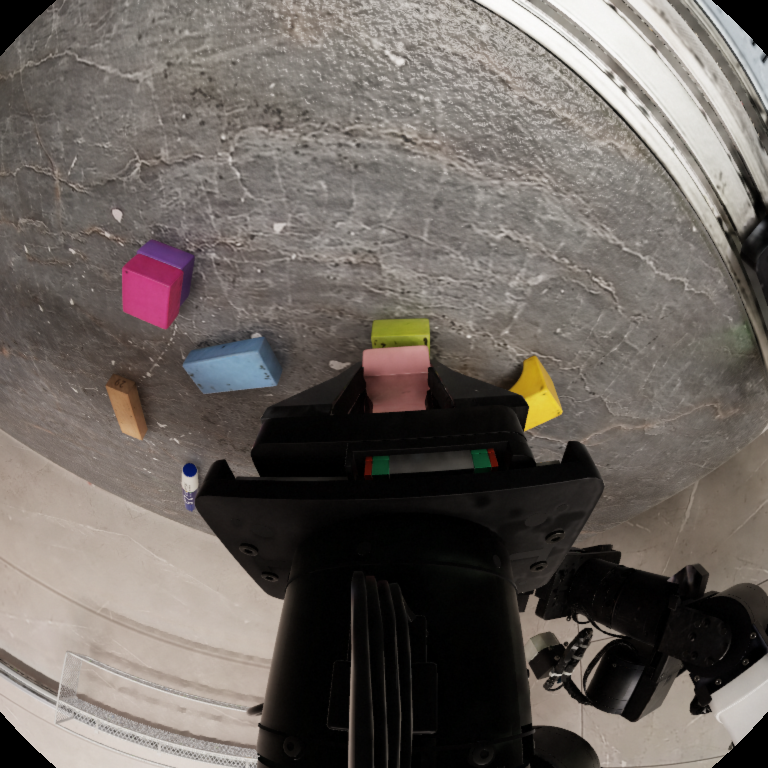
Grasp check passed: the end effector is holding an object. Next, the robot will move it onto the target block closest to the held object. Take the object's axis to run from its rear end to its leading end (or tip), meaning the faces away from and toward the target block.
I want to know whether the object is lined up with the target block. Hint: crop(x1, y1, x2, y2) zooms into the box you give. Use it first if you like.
crop(260, 200, 470, 410)
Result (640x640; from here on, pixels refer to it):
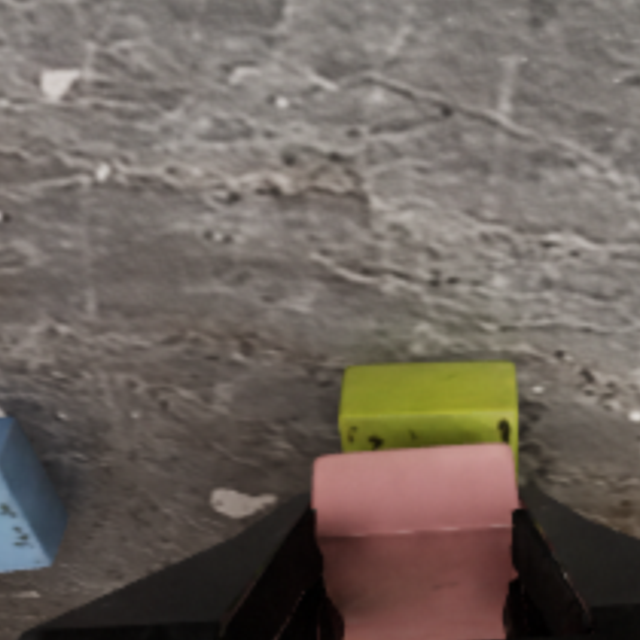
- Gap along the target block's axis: 11 mm
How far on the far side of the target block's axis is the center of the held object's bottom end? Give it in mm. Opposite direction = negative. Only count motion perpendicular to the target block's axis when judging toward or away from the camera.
-9
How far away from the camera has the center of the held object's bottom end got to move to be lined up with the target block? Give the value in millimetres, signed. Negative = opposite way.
9
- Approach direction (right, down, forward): [0.06, -0.72, 0.69]
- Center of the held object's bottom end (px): (423, 552)
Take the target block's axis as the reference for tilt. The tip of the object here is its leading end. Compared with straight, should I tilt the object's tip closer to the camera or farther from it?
Farther from the camera.
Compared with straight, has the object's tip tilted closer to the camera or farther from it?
Closer to the camera.
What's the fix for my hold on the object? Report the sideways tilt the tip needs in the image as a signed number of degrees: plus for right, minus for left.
4°
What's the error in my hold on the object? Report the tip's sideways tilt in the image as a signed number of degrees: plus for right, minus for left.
-4°
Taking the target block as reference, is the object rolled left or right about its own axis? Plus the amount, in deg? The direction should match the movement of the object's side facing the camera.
0 deg
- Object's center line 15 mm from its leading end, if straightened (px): (420, 619)
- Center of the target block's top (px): (436, 543)
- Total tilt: 13 deg
